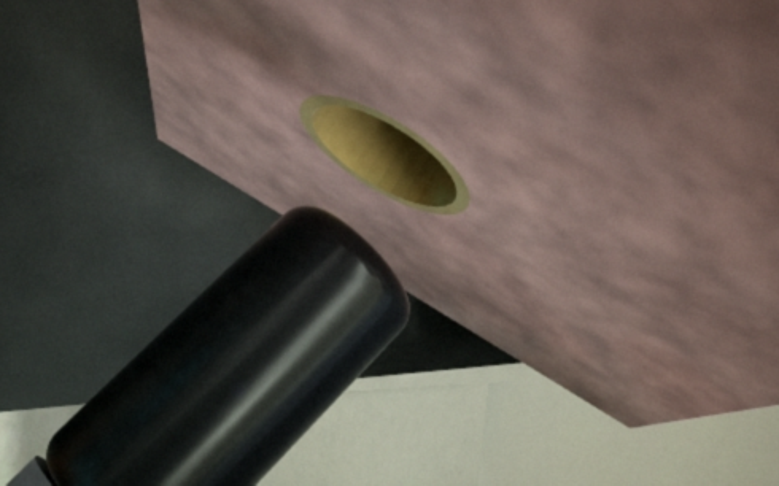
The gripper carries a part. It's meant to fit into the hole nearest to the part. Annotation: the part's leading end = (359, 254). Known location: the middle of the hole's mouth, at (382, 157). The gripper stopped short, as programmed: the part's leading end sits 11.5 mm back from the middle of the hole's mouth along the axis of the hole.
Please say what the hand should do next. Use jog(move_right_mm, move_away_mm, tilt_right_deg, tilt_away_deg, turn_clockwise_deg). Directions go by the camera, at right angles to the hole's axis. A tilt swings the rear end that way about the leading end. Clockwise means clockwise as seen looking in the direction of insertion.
jog(-2.6, 9.9, 13, -2, 0)
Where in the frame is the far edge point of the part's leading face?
(349, 270)
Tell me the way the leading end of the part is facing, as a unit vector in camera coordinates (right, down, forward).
[0.68, -0.66, 0.30]
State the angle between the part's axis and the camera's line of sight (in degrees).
76°
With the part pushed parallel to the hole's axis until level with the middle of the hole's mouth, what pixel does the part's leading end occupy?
(432, 135)
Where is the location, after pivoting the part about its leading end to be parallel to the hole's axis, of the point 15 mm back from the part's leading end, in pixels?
(253, 430)
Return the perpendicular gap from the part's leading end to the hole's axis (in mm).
10.2 mm
